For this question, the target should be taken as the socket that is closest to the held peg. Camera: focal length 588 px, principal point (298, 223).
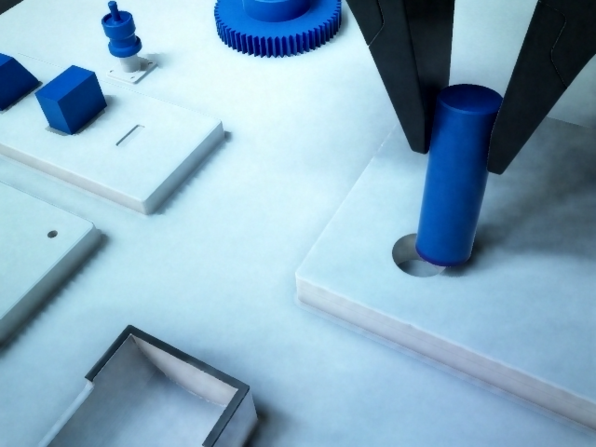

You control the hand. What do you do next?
Tilt the held peg's top 11° nearer to the camera, pivoting on its bottom. Move the held peg 6 mm to the left. Then push it straight in.
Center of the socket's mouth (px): (420, 254)
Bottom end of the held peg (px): (442, 249)
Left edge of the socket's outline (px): (392, 248)
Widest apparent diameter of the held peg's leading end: 56 px
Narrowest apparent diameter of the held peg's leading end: 35 px
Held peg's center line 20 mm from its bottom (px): (452, 194)
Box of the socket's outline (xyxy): [392, 233, 449, 276]
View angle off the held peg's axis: 50°
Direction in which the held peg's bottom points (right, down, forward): [0.01, 0.78, 0.62]
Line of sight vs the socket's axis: 39°
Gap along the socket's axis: 4 mm
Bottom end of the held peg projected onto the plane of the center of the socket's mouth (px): (441, 257)
